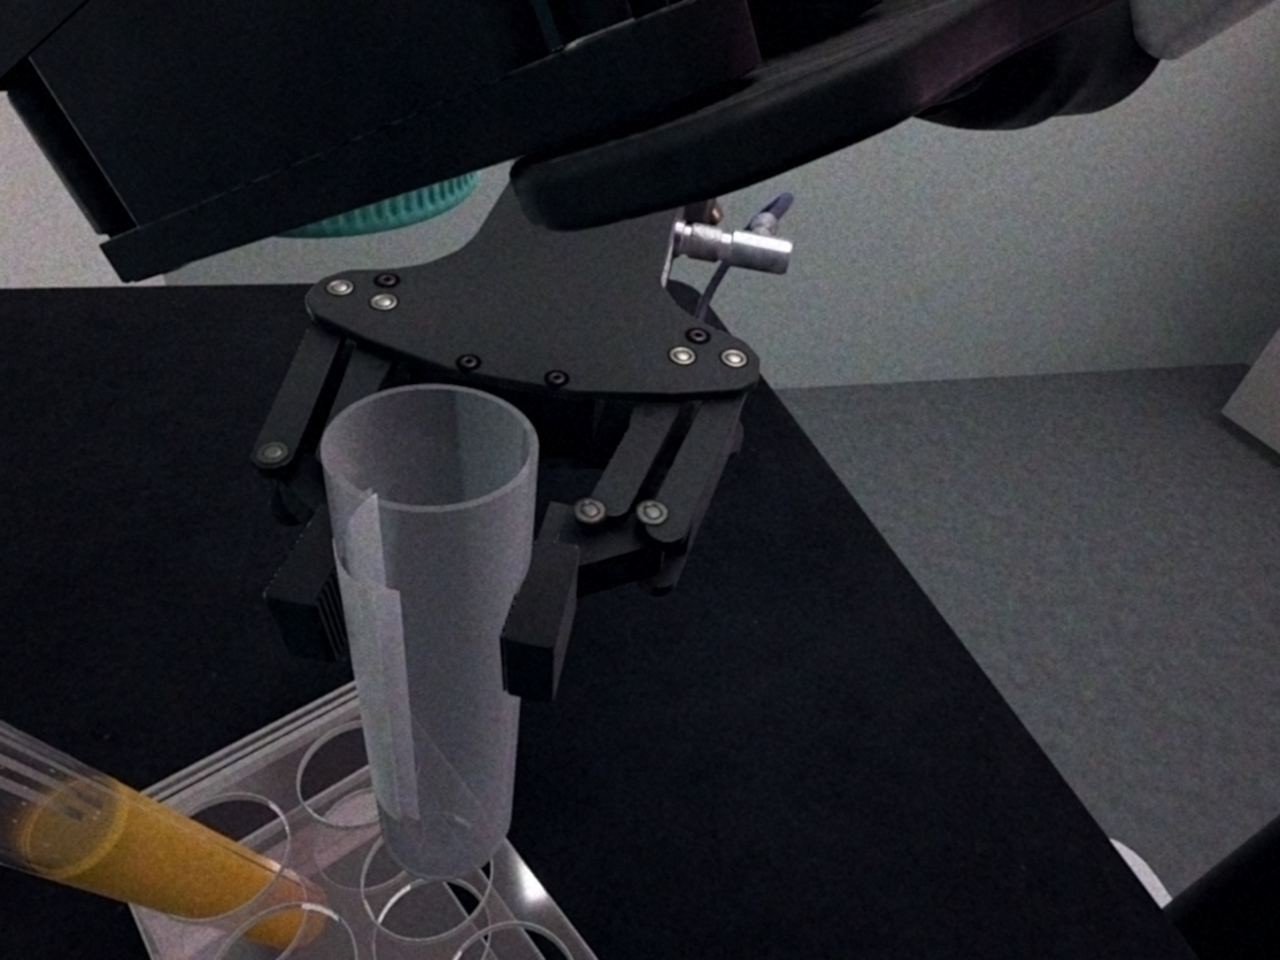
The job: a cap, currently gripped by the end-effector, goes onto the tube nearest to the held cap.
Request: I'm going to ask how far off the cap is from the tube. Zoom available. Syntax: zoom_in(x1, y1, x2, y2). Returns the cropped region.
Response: zoom_in(70, 0, 640, 570)
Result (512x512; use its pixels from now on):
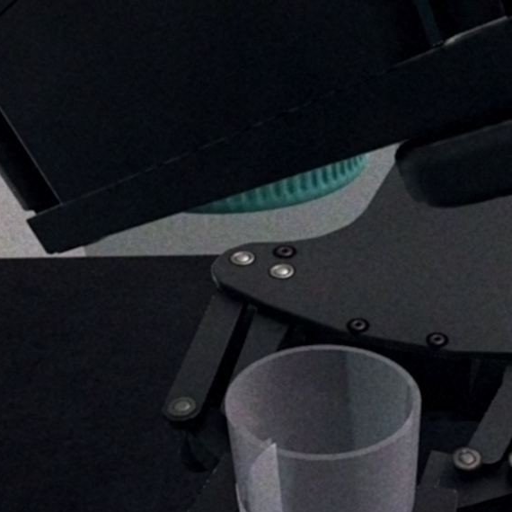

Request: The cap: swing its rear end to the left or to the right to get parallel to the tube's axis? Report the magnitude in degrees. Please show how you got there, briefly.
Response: Bottom at [233, 156]
10 mm back along its center line: [217, 72]
If it were straight, that would be at [223, 71]
The difference has a component of 6.1 px to the left
At about 9.02 px/mm, that's 6.1 / 9.02 = 0.7 mm
Its rear end leans asin(0.7 / 10) = 4° that way, so its bottom points to the right
Final answer: right, 4°

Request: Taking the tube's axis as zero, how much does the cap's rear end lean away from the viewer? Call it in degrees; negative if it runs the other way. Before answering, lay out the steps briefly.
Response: If it were straight, the cap would be seen about 71° from end-on
It's seen about 69° from end-on
Its rear end leans 71 - 69 = 2° toward the viewer, so its bottom points away from the viewer
Final answer: -2

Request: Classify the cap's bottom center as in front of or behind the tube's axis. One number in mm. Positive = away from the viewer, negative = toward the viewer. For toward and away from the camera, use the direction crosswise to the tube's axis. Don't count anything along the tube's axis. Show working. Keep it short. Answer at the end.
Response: Bottom at [233, 156], tube at [325, 396]
Gap along the axis ≈ 31.4 mm
Pushed straight on, it lands at [255, 360]
Its miss has a component of 38.9 px away from the viewer
Scale that way ≈ 3.8 px/mm
Offset = 38.9 / 3.8 = 10.2 mm
Final answer: +10.2

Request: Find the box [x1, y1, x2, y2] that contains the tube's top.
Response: [225, 345, 420, 458]

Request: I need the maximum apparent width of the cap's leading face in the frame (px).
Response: 285 px

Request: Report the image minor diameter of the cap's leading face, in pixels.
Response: 104 px

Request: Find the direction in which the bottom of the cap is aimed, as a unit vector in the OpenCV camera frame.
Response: [-0.07, 0.75, 0.66]

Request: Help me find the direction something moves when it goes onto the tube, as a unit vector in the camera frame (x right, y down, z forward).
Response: [-0.13, 0.77, 0.62]
